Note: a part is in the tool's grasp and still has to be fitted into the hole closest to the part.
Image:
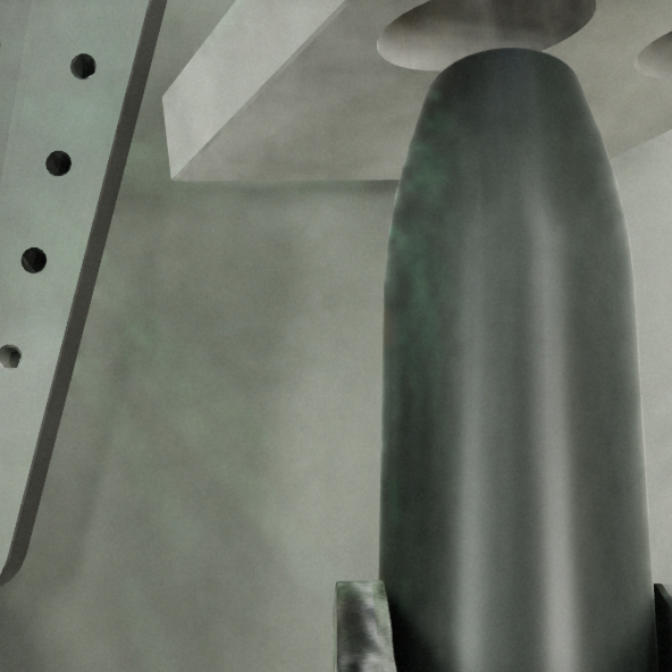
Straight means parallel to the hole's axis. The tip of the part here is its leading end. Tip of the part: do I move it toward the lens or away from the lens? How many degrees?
Toward the lens, 16°
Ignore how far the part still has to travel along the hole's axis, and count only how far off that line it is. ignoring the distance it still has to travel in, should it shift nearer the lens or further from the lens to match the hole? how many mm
nearer the lens, 5 mm
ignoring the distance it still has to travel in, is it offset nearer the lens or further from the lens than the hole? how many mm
further from the lens, 5 mm
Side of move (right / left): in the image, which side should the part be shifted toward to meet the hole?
Left
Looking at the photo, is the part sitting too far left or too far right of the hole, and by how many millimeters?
Too far right, 2 mm
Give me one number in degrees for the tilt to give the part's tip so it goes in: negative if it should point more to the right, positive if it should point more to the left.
+5°
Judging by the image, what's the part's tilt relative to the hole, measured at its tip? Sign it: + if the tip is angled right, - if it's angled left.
5°
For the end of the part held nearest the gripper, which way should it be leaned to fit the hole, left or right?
right
